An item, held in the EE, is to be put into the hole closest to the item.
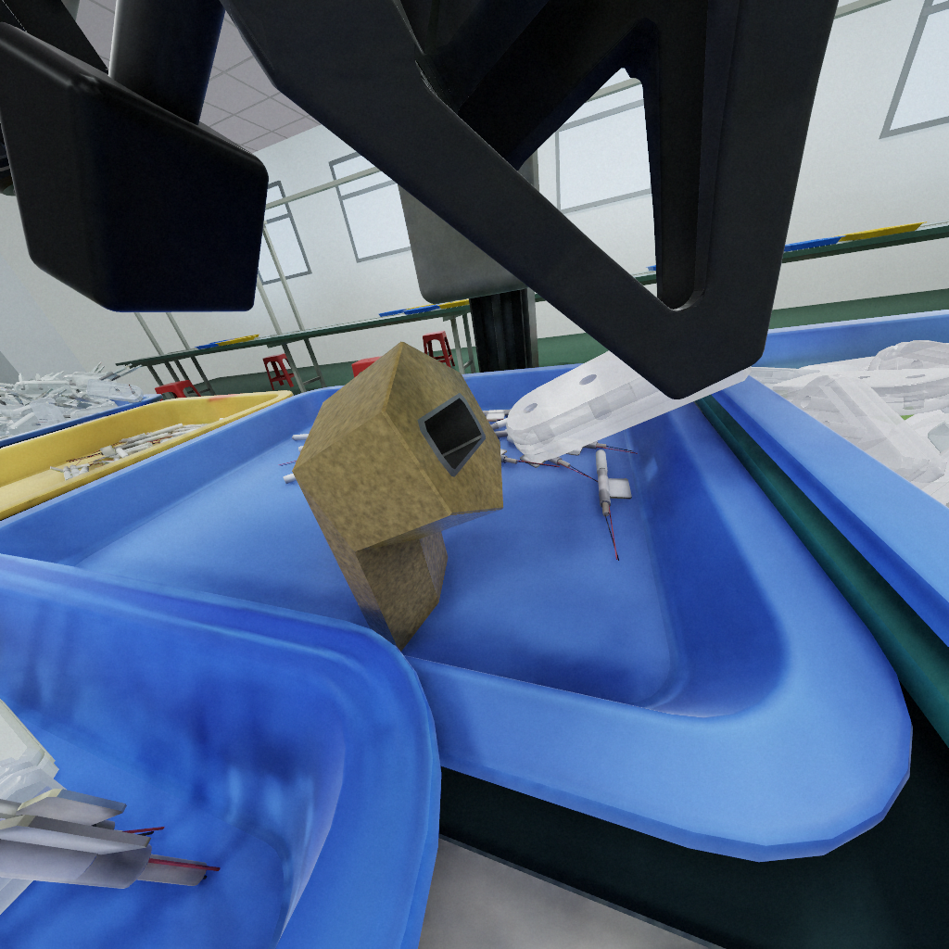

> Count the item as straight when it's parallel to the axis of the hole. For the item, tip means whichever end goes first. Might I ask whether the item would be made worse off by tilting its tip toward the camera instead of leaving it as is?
Yes
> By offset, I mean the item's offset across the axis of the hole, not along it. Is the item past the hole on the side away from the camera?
Yes
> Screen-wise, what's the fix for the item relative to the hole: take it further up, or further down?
Take it further up on the screen.
